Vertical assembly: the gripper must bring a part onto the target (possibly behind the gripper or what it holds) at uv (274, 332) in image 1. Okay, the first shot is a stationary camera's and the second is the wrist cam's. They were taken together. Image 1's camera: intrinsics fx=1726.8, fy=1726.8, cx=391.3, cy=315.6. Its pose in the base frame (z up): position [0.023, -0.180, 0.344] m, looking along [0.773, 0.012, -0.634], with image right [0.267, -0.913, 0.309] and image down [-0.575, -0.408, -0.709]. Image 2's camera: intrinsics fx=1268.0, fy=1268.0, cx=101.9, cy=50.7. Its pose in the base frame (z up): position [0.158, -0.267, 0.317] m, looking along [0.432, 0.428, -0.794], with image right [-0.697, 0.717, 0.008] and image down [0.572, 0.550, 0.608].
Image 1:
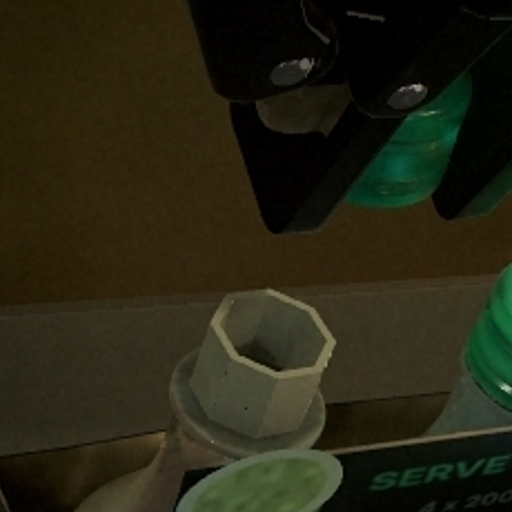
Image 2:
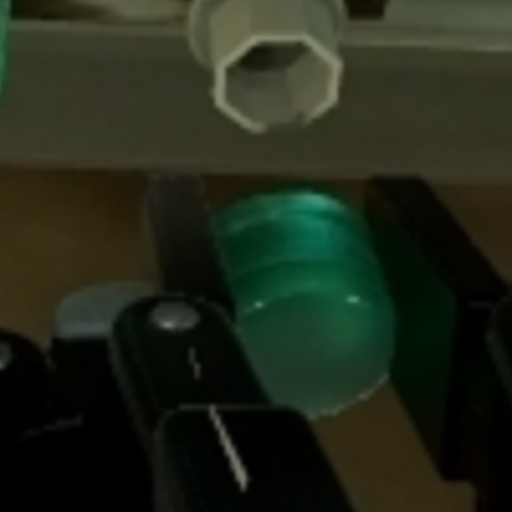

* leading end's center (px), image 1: (358, 152)
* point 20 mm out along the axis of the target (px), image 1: (309, 238)
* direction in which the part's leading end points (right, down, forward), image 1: [-0.28, 0.70, 0.65]
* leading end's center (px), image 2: (278, 258)
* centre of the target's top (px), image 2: (276, 84)
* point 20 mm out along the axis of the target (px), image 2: (293, 173)
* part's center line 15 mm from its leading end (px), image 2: (296, 348)
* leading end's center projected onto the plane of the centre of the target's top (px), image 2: (251, 90)
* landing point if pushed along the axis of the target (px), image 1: (292, 324)
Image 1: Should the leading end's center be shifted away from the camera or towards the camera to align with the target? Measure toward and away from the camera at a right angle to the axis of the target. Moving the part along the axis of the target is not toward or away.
towards
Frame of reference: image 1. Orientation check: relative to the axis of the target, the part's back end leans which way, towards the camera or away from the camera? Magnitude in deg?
towards, 1°
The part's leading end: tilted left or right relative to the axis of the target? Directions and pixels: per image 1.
right
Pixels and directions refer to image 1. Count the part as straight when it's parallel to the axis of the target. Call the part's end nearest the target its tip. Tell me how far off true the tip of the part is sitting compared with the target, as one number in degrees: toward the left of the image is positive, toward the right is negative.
-2°
